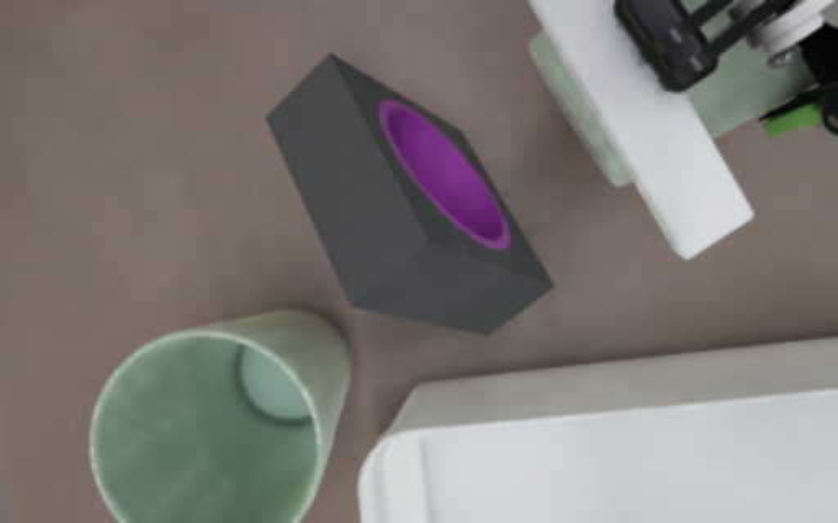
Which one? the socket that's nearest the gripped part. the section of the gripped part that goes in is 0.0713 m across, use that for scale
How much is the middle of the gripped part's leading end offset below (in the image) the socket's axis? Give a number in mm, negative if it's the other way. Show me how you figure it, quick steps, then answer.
Leading end at [570, 116], socket at [446, 173]
Gap along the axis ≈ 57.1 mm
Pushed straight in, it lands at [462, 206]
Its miss has a component of 35.6 px toward the bottom of the picture
Scale that way ≈ 2.37 px/mm
Offset = 35.6 / 2.37 = 15.0 mm
Answer: +15.0
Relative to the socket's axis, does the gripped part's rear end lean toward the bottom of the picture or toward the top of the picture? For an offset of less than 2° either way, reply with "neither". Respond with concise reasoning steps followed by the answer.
Leading end at [570, 116]
50 mm back along its center line: [685, 44]
If it were straight, that would be at [678, 27]
The difference has a component of 18.6 px toward the bottom of the picture
At about 2.68 px/mm, that's 18.6 / 2.68 = 6.9 mm
Its rear end leans asin(6.9 / 50) = 8° that way, so its leading end points toward the top of the picture
Answer: Down
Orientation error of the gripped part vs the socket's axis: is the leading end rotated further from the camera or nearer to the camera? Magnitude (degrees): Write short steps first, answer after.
If it were straight, the gripped part would be seen about 83° from end-on
It's seen about 94° from end-on
Its rear end leans 94 - 83 = 11° further from the camera, so its leading end points nearer to the camera
Answer: Nearer, 11°
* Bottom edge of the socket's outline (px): [501, 237]
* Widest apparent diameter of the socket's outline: 169 px
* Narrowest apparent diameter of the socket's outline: 48 px
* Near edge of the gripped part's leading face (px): [579, 116]
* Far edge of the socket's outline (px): [464, 160]
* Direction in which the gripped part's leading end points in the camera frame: [-0.84, 0.52, 0.17]
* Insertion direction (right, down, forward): [-0.72, 0.59, 0.37]
